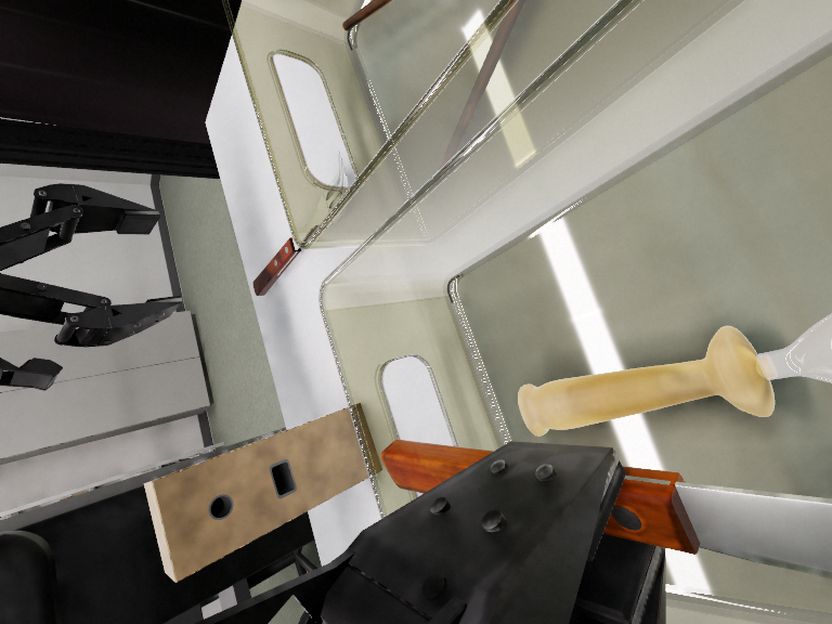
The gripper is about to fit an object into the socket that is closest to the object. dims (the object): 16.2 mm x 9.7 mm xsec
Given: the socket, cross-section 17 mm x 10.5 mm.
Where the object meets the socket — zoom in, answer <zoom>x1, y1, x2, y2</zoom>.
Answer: <zoom>190, 320, 490, 620</zoom>
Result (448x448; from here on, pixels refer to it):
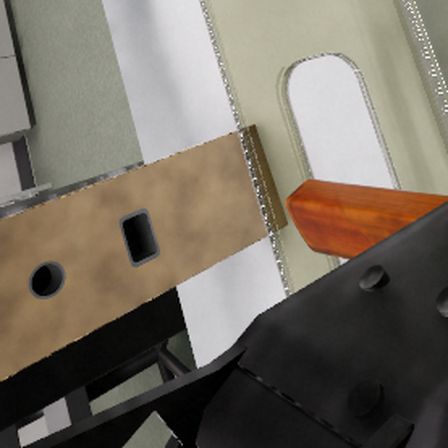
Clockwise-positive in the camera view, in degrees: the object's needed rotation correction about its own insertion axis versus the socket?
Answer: 16°
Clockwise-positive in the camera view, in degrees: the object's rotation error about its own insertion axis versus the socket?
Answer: -16°
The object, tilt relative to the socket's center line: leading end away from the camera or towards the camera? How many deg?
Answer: away, 2 degrees
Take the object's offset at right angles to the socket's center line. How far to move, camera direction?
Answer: 2.0 mm away from the camera.
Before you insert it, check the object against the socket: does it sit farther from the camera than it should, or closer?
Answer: Closer
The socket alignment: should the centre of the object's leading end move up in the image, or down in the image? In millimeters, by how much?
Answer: down, 0.8 mm
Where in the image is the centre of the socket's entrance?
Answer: (139, 237)
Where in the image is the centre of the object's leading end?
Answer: (308, 214)
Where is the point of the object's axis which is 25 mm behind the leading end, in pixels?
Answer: (371, 225)
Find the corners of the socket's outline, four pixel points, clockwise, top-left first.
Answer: (121, 221), (145, 211), (158, 252), (133, 264)
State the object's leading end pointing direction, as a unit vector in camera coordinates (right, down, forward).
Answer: [-0.59, 0.21, 0.78]
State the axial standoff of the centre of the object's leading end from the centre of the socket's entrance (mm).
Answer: 124.7 mm
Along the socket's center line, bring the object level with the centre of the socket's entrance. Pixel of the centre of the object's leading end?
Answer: (135, 235)
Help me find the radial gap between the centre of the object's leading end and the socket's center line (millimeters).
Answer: 2.1 mm
